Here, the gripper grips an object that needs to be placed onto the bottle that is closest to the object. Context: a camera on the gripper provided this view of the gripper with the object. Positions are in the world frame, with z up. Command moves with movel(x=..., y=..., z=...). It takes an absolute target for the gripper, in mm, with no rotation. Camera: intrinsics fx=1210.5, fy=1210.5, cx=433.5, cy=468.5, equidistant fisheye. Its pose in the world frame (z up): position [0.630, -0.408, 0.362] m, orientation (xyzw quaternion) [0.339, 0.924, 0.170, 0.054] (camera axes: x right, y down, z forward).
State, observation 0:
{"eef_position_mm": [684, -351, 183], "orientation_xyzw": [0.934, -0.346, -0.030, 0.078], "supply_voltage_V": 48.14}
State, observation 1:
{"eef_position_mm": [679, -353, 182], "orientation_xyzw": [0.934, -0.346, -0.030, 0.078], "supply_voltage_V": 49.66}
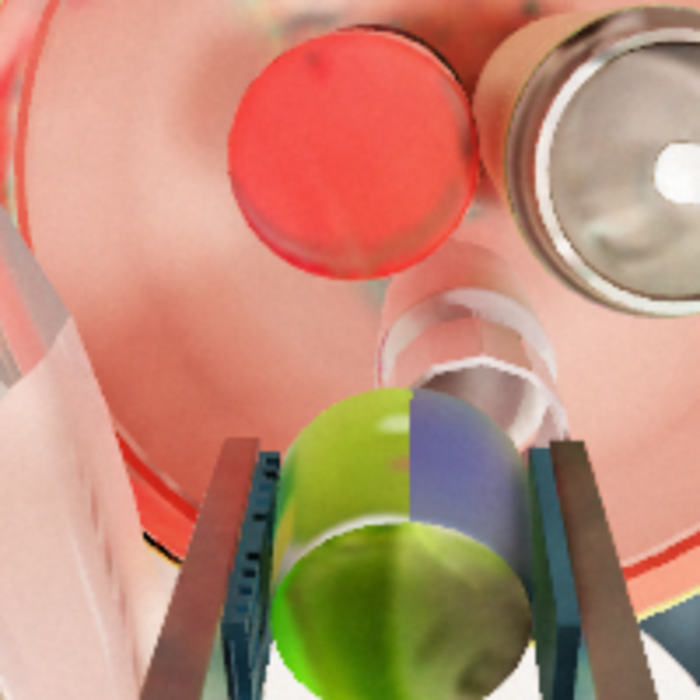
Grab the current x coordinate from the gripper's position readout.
679
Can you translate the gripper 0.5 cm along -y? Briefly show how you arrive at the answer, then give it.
Now at [679, -353, 182]
Move by [0, -5, 0]
x: 679 + 0 = 679
y: -353 - 5 = -358
z: 182 + 0 = 182
Answer: movel(x=679, y=-358, z=182)
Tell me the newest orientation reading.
[0.934, -0.346, -0.030, 0.078]
